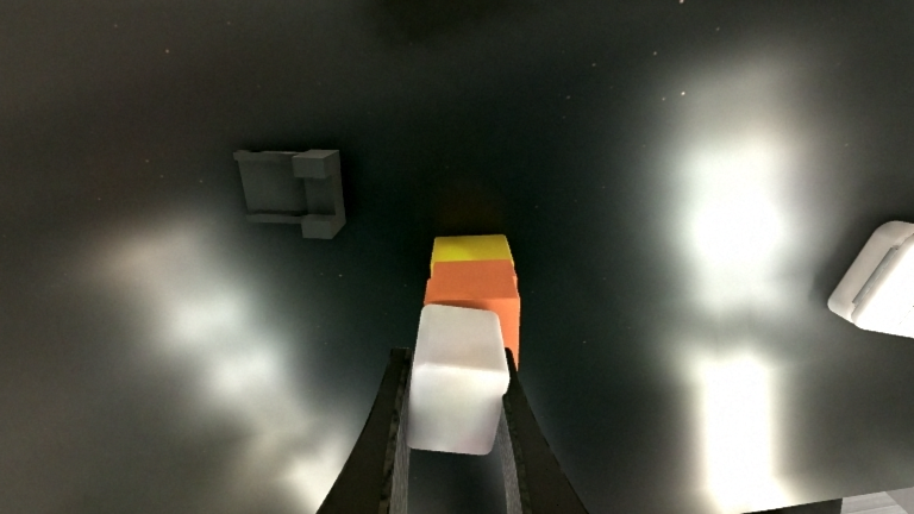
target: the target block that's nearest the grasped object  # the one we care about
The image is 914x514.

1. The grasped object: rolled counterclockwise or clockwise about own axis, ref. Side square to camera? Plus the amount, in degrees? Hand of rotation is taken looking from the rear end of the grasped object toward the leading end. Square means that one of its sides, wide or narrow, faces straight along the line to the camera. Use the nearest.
clockwise, 7.4 deg
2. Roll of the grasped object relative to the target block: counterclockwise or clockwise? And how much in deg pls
clockwise, 10.1 deg
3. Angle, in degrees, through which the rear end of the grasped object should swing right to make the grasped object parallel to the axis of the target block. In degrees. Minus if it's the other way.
-0.6
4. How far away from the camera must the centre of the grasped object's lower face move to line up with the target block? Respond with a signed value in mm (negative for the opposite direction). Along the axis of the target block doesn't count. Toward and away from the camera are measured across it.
0.3
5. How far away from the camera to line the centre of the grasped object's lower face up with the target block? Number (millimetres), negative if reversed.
0.3
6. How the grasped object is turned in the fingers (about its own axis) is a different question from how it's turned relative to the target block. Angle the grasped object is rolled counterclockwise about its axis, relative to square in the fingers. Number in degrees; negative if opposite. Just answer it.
-9.1
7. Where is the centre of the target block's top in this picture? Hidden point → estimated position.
[473, 340]
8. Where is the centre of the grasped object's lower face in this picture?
[455, 344]
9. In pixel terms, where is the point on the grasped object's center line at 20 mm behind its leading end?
[455, 385]
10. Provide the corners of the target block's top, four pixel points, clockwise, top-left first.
[423, 300], [520, 297], [518, 377], [430, 380]
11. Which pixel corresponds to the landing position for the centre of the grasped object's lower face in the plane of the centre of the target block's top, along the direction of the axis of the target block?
[455, 340]
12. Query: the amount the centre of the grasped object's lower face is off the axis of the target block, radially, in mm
6.4 mm
